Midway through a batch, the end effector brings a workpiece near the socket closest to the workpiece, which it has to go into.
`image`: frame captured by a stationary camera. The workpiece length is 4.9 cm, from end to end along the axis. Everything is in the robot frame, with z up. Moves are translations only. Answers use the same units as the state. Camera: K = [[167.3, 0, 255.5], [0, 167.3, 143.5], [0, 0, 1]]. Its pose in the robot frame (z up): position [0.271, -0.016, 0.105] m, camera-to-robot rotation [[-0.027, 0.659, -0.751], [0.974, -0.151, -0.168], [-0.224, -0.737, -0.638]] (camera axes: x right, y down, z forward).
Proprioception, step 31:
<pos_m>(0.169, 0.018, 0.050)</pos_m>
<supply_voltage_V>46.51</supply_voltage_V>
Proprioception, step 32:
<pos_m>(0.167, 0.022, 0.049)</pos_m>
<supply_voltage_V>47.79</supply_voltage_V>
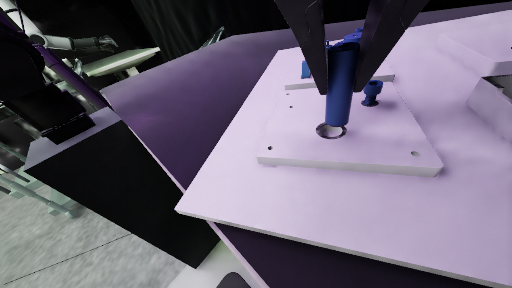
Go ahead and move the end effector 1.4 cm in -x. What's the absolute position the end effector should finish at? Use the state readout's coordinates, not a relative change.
(0.153, 0.022, 0.049)
